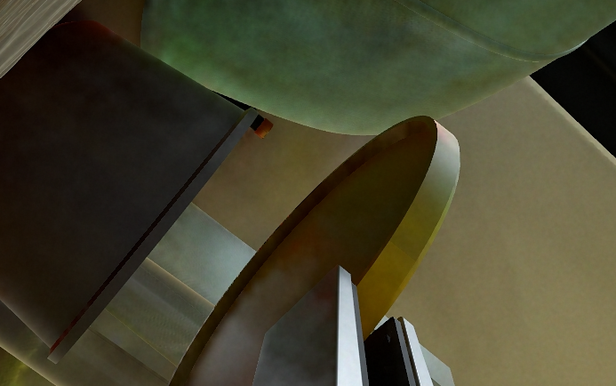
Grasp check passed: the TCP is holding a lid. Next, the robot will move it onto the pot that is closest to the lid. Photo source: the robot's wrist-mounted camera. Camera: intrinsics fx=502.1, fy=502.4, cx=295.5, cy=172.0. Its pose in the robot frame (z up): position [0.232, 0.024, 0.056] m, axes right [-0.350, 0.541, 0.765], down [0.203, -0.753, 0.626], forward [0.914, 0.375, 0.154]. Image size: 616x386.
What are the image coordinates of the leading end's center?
[282, 271]
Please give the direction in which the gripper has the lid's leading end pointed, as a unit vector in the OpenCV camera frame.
[-0.76, -0.64, -0.15]
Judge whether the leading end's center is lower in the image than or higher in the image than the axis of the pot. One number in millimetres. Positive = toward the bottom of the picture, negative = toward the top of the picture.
-12.4
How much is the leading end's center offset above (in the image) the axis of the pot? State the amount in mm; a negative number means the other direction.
+12.4
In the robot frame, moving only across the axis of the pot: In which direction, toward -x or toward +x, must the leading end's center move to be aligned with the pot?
+x
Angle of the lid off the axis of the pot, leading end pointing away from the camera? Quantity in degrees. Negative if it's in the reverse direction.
+0.1
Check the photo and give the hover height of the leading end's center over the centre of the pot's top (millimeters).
40.0
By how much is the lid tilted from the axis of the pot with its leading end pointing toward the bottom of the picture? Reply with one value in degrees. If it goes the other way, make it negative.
-0.8
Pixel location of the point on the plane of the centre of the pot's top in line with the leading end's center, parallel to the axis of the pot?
[188, 198]
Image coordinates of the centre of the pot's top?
[164, 228]
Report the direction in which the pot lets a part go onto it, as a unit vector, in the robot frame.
[0.00, 0.00, -1.00]
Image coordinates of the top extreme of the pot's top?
[255, 115]
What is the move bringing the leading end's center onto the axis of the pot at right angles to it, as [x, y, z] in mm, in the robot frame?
[10.8, -10.7, 0.0]
